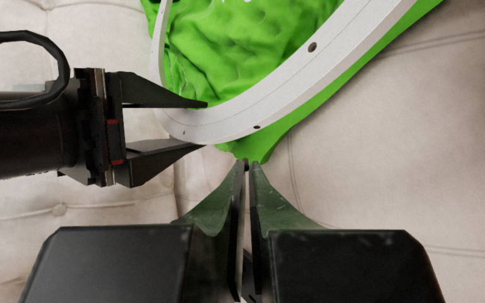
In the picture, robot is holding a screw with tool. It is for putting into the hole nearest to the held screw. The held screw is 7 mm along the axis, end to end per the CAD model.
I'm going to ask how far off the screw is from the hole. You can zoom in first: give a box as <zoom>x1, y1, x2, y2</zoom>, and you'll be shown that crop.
<zoom>200, 120, 300, 220</zoom>
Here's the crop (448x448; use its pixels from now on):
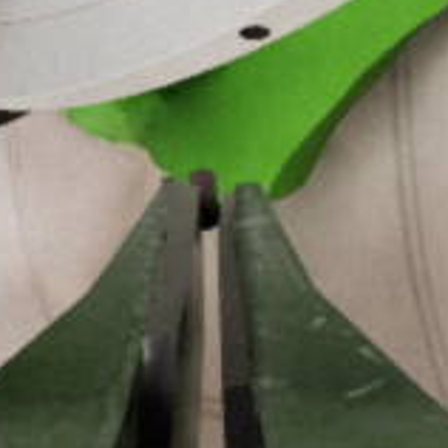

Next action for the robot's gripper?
Swing the screw's tail end 2.4 degrees left and 25.8 degrees to the far side, pivoting on its leading end. Move the screw 7.6 mm right and 3.4 mm to the far side. Then guide it straight in.

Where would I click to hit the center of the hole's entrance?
(254, 33)

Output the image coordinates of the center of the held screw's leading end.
(201, 180)

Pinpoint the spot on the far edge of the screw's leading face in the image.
(202, 192)

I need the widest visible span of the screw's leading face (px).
32

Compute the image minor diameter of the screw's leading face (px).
23

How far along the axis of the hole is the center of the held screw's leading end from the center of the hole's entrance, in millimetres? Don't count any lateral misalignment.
22.7 mm

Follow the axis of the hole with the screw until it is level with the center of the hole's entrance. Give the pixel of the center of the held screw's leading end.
(198, 23)

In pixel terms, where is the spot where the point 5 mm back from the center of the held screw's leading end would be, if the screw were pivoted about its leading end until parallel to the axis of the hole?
(202, 217)
